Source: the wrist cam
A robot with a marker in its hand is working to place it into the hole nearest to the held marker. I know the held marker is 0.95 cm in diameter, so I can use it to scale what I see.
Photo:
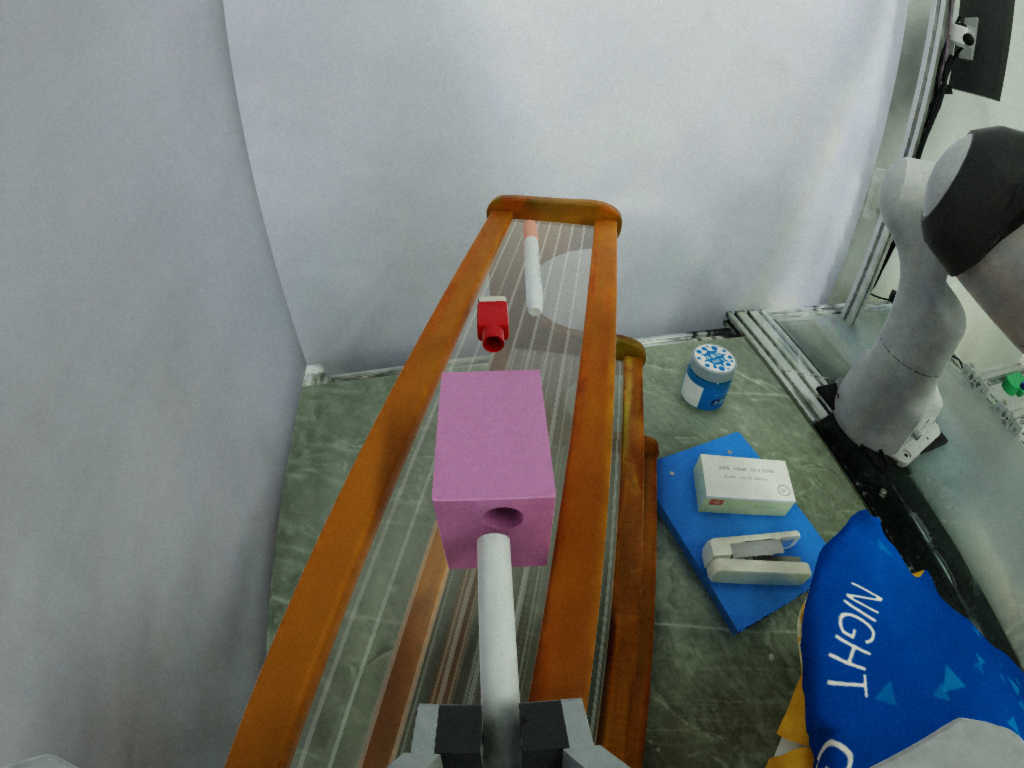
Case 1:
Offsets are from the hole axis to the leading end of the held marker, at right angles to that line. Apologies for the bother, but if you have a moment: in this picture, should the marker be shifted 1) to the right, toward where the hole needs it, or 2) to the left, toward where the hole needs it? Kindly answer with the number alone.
1
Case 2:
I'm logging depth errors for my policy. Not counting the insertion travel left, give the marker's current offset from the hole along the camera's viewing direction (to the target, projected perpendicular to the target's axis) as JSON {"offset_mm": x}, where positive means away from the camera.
{"offset_mm": 1.5}
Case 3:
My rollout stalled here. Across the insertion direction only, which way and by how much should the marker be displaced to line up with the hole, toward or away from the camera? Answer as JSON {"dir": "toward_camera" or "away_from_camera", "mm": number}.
{"dir": "toward_camera", "mm": 1.5}
